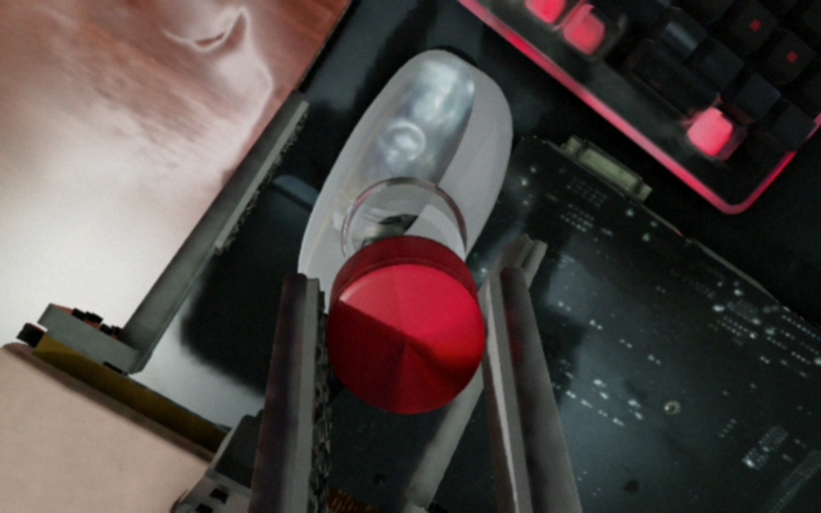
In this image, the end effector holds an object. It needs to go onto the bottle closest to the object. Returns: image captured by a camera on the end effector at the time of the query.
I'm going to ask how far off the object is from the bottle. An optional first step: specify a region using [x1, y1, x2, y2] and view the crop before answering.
[250, 153, 610, 513]
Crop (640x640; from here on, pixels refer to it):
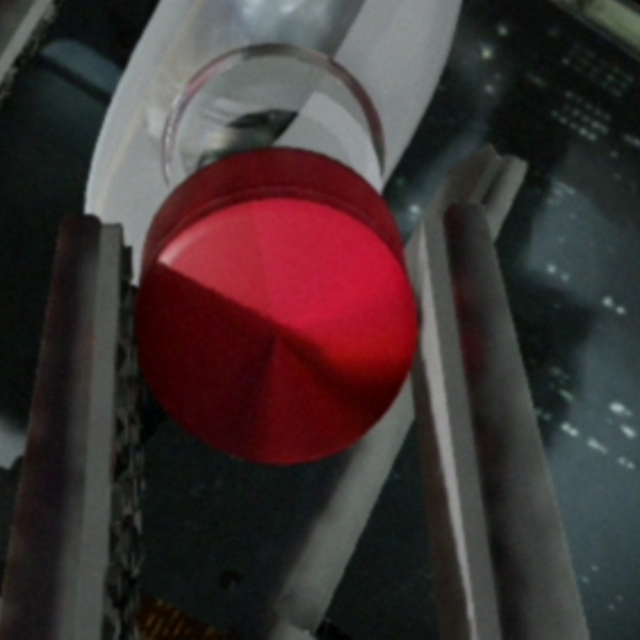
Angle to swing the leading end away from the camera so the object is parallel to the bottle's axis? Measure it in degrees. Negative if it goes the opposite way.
+3
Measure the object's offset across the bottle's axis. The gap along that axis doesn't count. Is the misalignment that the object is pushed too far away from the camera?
Yes
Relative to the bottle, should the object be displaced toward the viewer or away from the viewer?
Toward the viewer
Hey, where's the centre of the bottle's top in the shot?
(274, 188)
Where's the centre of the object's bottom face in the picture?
(274, 274)
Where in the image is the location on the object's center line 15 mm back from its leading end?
(276, 325)
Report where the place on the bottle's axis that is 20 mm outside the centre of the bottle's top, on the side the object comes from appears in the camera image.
(276, 236)
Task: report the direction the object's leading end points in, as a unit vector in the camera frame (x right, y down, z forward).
[-0.02, -0.30, 0.95]
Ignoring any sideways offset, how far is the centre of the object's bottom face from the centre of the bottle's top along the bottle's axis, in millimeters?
Hard to tell when looking along the axis: roughly 0 to 17 mm. A look from the side would settle it.
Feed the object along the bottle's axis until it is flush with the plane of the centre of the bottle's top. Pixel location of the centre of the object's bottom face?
(274, 257)
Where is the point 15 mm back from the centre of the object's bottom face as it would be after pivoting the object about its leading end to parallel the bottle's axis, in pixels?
(275, 318)
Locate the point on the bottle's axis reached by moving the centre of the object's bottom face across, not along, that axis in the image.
(275, 203)
